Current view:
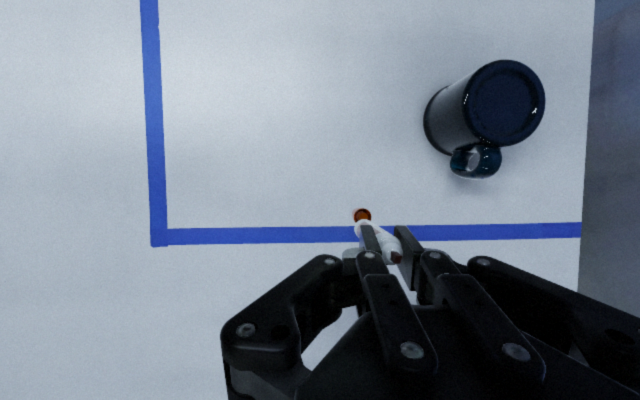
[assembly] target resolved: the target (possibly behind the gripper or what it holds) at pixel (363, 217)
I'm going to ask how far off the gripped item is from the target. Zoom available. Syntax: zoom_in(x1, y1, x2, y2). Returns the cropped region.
zoom_in(300, 170, 400, 270)
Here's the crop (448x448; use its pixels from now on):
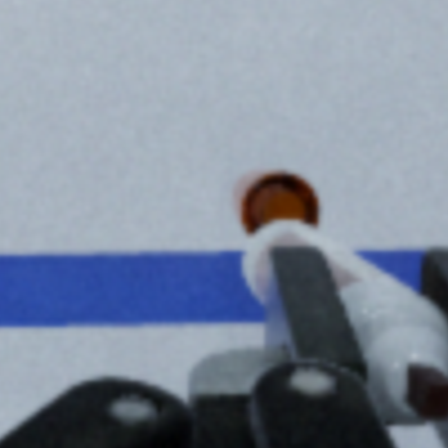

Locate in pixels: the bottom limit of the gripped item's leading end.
(286, 307)

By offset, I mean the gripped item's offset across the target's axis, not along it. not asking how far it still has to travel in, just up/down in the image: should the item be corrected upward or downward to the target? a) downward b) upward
b

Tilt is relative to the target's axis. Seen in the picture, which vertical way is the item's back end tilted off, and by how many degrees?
Up, 3°

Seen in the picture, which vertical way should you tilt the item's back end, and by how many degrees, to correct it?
Down, 3°

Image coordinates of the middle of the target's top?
(285, 214)

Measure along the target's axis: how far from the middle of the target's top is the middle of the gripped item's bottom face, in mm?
Unclear from nearly end-on: roughly 23 to 52 mm. A side view would help.

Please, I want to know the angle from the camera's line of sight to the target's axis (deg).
14°

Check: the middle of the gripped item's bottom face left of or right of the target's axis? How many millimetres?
Left, 6.0 mm

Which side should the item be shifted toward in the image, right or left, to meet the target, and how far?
Right, 6.0 mm

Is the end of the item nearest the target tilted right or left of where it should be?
right

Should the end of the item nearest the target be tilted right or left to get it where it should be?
left

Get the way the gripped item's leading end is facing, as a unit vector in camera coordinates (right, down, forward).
[0.02, -0.03, 1.00]

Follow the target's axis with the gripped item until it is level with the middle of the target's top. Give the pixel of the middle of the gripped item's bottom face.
(259, 239)

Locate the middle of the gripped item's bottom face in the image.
(287, 263)

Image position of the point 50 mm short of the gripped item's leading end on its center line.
(333, 305)
